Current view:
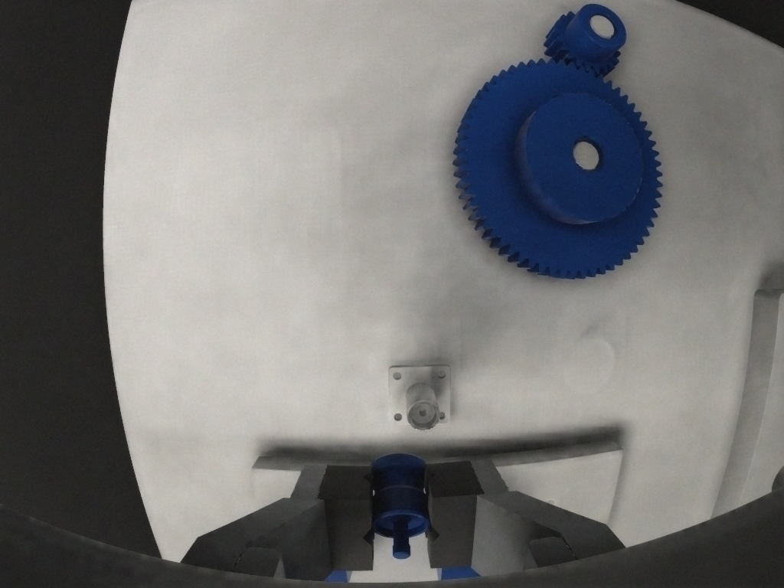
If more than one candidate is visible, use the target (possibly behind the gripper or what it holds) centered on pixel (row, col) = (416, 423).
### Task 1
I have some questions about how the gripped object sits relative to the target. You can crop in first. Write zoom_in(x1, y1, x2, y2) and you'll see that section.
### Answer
zoom_in(290, 358, 520, 588)
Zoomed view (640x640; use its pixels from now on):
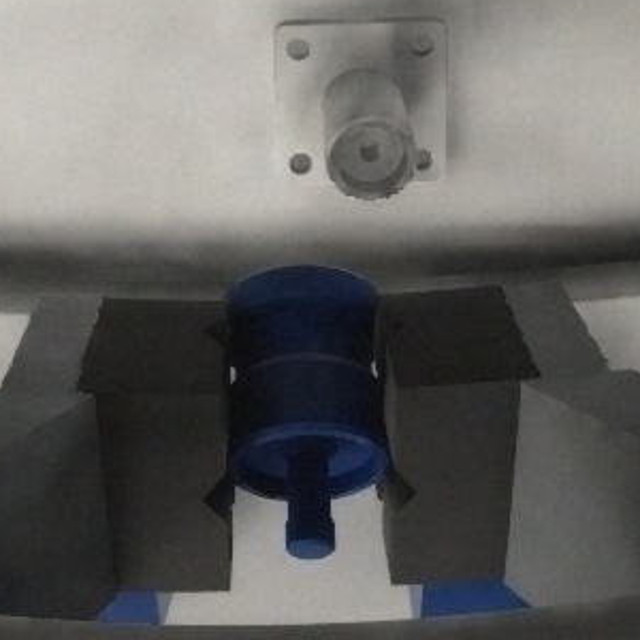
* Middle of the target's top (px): (372,161)
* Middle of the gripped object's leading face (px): (301,311)
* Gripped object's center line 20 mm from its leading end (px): (310,532)
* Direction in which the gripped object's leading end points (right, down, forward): [-0.02, -0.49, 0.87]
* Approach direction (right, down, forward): [0.00, -0.09, 1.00]
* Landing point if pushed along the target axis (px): (299,244)
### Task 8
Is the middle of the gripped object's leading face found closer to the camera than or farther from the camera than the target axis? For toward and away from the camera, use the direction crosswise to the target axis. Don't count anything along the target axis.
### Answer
Farther
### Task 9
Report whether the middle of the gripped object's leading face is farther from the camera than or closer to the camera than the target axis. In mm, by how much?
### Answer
Farther, 7.6 mm
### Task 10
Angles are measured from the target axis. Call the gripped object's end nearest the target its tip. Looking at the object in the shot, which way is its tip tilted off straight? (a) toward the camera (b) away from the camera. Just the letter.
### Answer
a
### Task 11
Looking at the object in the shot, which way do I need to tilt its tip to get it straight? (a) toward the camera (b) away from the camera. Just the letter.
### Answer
b
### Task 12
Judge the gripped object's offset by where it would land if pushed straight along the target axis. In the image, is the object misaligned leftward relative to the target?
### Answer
Yes
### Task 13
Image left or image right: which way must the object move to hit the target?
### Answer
Image right
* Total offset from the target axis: 10.5 mm
